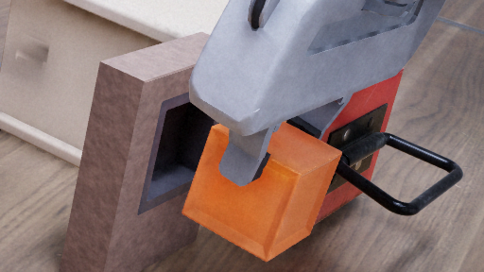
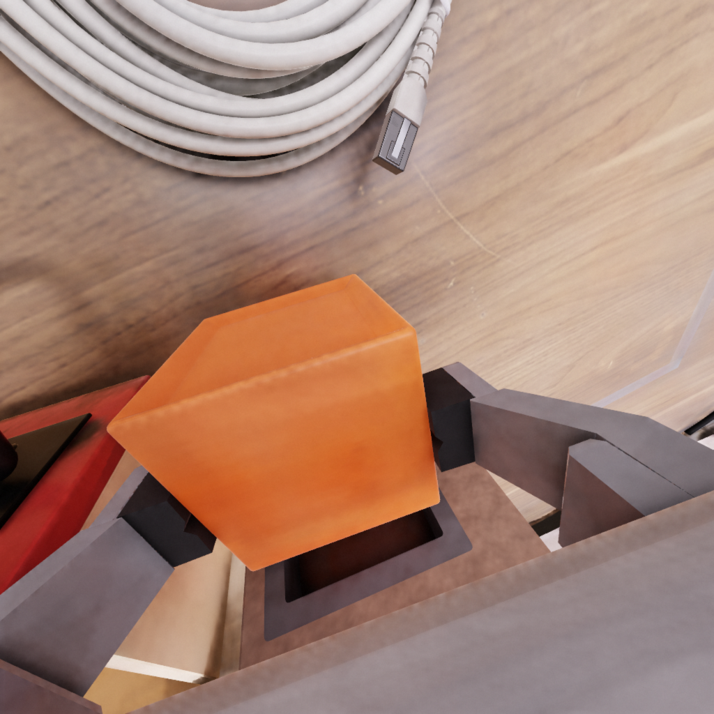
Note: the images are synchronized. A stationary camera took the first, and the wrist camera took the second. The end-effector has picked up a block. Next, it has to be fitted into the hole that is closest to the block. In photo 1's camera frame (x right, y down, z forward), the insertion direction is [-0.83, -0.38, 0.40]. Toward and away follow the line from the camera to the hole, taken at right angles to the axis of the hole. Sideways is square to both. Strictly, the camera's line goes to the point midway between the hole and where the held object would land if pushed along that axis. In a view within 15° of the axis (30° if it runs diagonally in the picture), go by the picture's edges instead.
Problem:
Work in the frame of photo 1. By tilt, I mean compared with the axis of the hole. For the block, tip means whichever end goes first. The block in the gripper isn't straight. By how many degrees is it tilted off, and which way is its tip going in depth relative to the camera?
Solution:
4°, tip toward the camera
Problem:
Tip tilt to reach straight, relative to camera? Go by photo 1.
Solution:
4° away from the camera.
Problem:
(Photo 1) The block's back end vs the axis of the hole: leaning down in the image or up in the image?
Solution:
down
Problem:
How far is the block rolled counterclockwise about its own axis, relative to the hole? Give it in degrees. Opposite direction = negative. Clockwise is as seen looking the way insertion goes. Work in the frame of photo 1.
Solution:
-3
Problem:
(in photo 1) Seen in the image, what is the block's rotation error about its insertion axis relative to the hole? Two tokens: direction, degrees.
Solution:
clockwise 3
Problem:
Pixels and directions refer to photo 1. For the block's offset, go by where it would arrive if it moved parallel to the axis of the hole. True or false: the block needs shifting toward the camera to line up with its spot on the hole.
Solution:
False
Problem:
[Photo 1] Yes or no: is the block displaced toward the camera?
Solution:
Yes
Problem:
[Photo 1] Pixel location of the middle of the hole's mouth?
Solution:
(184, 144)
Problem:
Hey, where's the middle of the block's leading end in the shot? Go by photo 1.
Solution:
(220, 159)
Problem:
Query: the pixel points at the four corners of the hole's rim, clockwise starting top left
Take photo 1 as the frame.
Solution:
(166, 110), (221, 89), (201, 175), (146, 201)
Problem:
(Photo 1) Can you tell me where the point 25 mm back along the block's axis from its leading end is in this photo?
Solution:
(259, 180)
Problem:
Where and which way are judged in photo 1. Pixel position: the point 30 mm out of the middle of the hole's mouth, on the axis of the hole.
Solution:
(230, 166)
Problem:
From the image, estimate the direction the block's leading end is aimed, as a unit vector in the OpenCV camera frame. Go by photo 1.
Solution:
[-0.83, -0.44, 0.34]
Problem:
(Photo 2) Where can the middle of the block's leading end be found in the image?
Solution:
(335, 459)
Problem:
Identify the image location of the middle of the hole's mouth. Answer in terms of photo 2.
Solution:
(347, 491)
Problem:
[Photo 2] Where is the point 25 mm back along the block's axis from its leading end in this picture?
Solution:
(312, 407)
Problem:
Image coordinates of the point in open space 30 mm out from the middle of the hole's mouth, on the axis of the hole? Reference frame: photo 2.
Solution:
(329, 445)
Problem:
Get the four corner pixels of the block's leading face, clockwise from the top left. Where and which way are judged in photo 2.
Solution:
(268, 431), (384, 392), (442, 504), (250, 574)
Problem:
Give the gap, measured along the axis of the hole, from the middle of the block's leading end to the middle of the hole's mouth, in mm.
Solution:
23.1
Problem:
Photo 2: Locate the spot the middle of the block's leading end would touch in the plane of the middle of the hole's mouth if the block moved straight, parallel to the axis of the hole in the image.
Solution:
(349, 493)
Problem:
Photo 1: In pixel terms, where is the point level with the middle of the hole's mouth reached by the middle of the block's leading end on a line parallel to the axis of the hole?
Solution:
(184, 143)
